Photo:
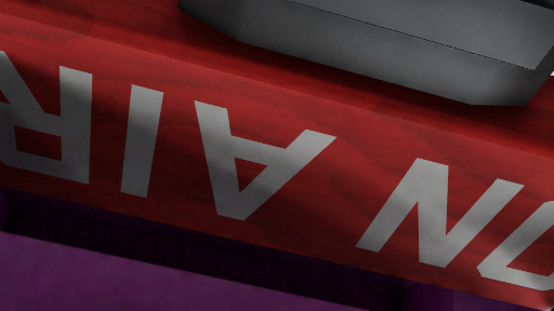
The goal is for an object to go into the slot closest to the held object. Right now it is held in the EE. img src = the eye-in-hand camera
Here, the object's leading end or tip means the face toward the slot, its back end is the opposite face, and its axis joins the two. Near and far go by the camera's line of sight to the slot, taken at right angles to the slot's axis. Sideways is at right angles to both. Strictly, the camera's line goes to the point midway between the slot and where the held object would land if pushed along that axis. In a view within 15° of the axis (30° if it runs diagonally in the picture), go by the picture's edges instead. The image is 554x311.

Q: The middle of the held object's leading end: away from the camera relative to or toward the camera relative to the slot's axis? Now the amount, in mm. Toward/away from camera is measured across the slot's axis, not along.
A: 0 mm

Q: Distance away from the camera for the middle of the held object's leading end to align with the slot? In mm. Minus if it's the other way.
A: 0

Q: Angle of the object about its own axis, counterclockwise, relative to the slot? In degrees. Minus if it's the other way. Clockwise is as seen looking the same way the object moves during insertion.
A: 0

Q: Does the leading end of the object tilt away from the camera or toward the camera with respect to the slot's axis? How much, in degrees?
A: toward, 10°

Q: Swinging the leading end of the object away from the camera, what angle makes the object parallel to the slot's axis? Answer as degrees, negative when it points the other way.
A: 10
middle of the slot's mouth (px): [224, 237]
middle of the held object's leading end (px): [281, 214]
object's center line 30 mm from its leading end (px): [366, 36]
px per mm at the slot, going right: 6.6
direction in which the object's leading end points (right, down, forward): [-0.25, 0.61, 0.75]
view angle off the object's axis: 36°
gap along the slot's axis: 17 mm
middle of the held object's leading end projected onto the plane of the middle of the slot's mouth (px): [255, 256]
